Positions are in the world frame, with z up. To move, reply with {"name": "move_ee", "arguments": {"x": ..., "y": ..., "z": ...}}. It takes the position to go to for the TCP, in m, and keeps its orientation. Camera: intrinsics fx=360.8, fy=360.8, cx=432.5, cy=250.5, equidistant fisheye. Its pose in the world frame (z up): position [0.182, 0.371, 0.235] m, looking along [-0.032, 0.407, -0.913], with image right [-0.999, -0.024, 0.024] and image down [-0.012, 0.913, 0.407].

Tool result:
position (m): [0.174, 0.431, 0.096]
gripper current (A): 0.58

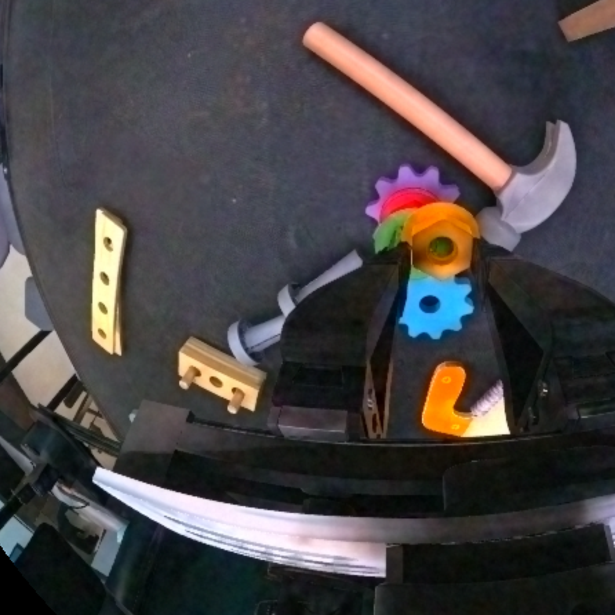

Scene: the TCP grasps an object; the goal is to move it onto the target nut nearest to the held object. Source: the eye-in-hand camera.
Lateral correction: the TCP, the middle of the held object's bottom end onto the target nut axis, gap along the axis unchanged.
{"name": "move_ee", "arguments": {"x": 0.186, "y": 0.436, "z": 0.096}}
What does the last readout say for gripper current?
0.58 A
